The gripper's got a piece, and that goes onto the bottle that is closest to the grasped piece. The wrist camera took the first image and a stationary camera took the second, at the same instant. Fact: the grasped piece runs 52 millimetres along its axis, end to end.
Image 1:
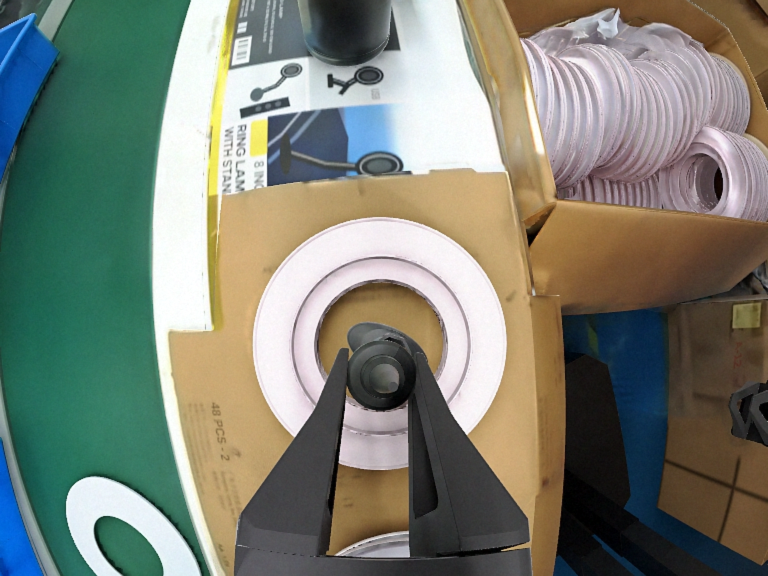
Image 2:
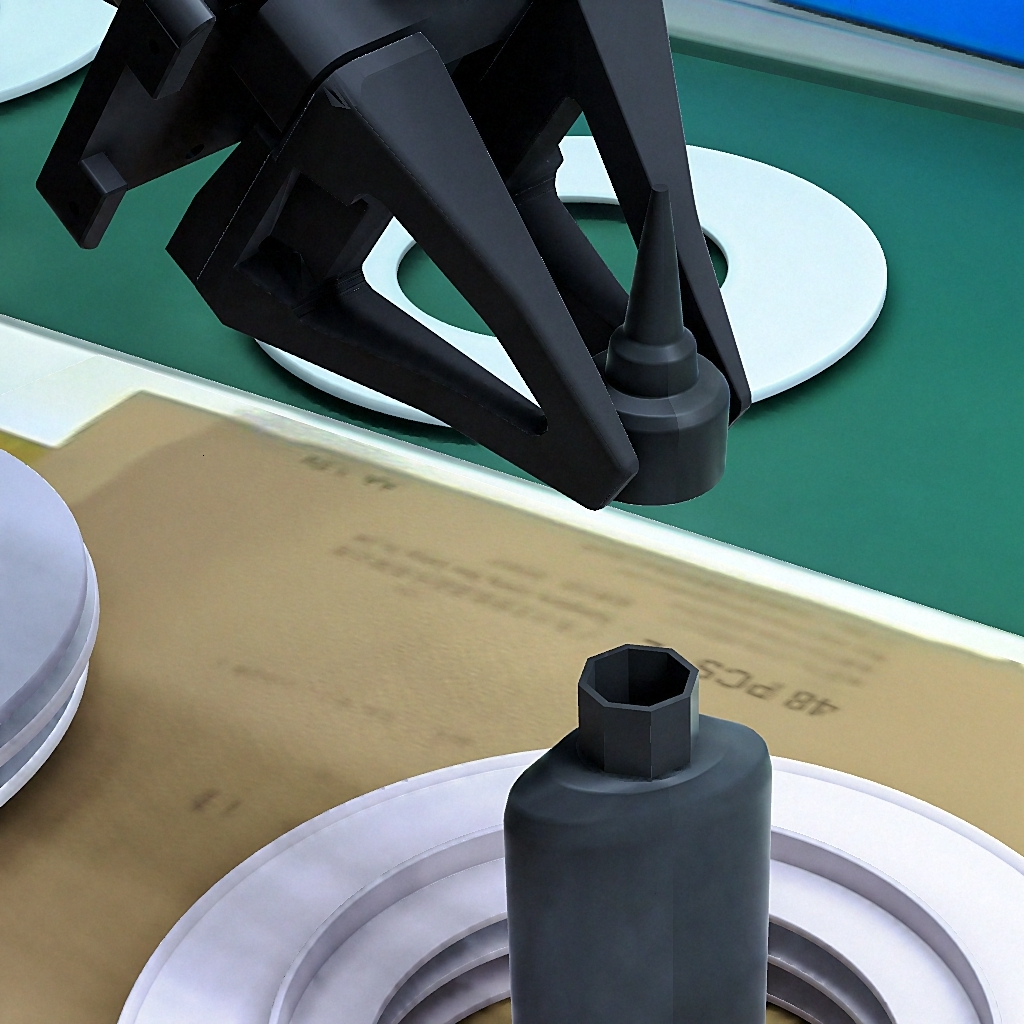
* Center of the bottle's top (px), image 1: (390, 354)
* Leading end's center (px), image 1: (378, 373)
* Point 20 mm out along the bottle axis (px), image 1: (394, 358)
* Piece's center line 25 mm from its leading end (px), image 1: (384, 378)
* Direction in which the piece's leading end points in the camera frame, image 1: [-0.08, 0.17, 0.98]
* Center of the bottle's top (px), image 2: (638, 677)
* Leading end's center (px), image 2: (647, 462)
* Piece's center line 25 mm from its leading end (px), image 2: (653, 334)
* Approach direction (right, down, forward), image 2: [0.03, 0.86, 0.51]
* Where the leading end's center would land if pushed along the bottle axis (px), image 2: (648, 650)
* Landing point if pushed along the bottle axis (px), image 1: (375, 362)
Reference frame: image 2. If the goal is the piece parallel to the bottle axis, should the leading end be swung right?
Yes
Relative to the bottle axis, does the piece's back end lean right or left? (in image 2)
Right
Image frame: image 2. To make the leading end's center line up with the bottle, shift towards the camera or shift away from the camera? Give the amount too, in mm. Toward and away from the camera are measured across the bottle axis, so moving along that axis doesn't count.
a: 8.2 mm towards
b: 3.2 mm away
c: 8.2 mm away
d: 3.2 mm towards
a
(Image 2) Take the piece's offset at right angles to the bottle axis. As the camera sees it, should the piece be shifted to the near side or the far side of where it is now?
the near side
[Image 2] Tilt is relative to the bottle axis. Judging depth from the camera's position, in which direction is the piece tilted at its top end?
Toward the camera's position
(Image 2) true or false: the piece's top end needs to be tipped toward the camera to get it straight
false
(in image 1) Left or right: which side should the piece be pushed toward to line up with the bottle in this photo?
right
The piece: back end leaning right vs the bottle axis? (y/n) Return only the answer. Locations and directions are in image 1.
Yes
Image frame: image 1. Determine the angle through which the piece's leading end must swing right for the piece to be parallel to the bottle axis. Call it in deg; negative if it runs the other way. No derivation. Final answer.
2
